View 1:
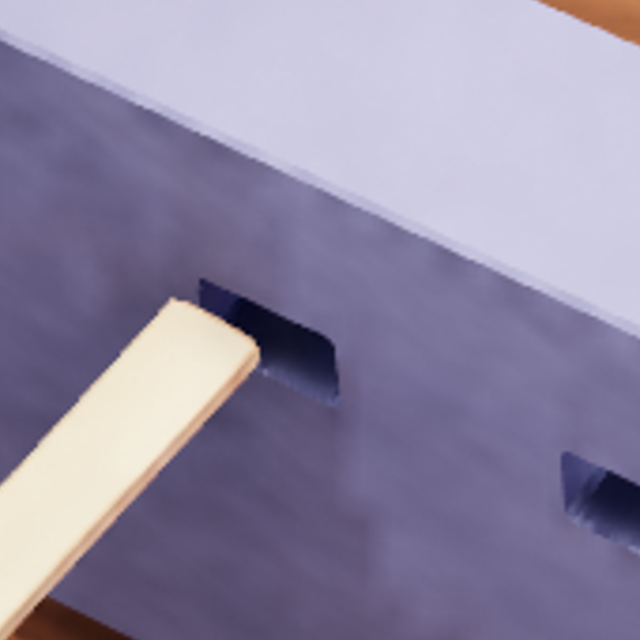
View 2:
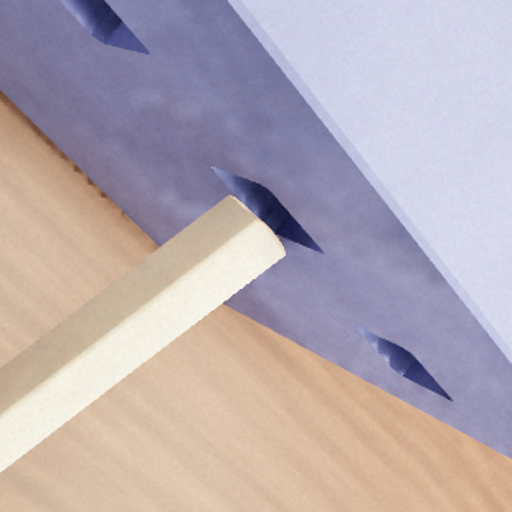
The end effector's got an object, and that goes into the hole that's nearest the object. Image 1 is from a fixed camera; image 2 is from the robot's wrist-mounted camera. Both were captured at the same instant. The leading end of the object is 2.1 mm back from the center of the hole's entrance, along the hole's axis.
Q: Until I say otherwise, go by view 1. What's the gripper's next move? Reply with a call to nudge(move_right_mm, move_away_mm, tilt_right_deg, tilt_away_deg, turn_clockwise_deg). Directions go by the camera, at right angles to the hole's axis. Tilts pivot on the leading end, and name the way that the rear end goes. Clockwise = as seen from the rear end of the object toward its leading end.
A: nudge(3.8, 2.6, 6, -11, -15)
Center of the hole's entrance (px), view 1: (269, 343)
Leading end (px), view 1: (223, 324)
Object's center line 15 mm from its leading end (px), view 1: (96, 465)
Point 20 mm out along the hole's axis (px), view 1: (133, 537)
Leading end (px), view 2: (264, 219)
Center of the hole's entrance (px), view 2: (267, 209)
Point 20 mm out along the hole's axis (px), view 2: (154, 352)
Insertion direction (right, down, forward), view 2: [0.62, -0.78, 0.08]
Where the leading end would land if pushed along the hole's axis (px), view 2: (276, 204)
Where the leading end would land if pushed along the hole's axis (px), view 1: (237, 304)
